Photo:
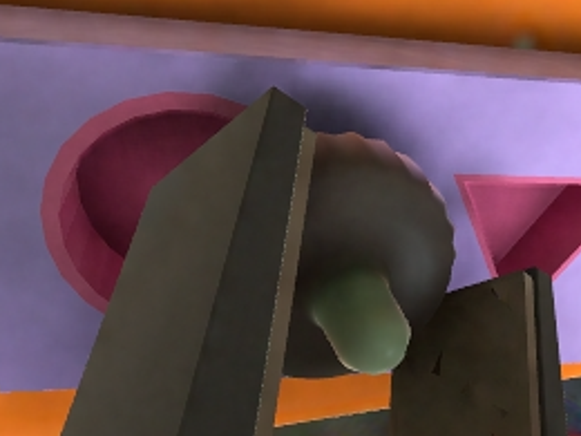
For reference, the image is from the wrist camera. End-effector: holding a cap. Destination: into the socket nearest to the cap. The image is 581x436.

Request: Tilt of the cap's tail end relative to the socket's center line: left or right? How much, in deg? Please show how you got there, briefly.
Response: Leading end at (321, 247)
20 mm back along its center line: (368, 331)
If it were straight, that would be at (346, 331)
The difference has a component of 23.0 px right
At about 8.27 px/mm, that's 23.0 / 8.27 = 2.8 mm
Its tail end leans asin(2.8 / 20) = 8° that way, so its leading end points left
So: right, 8 deg
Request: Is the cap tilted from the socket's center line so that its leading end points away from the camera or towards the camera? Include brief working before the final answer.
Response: Leading end at (321, 247)
20 mm back along its center line: (368, 331)
If it were straight, that would be at (346, 331)
The difference has a component of 4.1 px away from the camera
At about 6.55 px/mm, that's 4.1 / 6.55 = 0.6 mm
Its tail end leans asin(0.6 / 20) = 2° that way, so its leading end points towards the camera
So: towards
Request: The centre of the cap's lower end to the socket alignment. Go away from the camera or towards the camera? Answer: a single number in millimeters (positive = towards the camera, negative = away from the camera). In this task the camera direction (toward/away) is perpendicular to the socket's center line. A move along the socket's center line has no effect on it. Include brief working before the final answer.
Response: Leading end at (321, 247), socket at (194, 230)
Gap along the axis ≈ 11.4 mm
Pushed straight in, it lands at (311, 211)
Its miss has a component of 6.8 px towards the camera
Scale that way ≈ 5.65 px/mm
Offset = 6.8 / 5.65 = 1.2 mm
So: -1.2
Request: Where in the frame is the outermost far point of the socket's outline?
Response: (212, 327)
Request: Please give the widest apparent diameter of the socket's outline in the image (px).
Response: 258 px
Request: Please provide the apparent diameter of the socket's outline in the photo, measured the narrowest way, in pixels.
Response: 218 px
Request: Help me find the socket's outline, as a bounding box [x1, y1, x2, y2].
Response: [58, 109, 316, 328]
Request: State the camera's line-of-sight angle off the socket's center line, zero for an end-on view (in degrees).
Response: 29 deg
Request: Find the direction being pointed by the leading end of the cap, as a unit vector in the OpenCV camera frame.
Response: [-0.35, -0.55, 0.76]
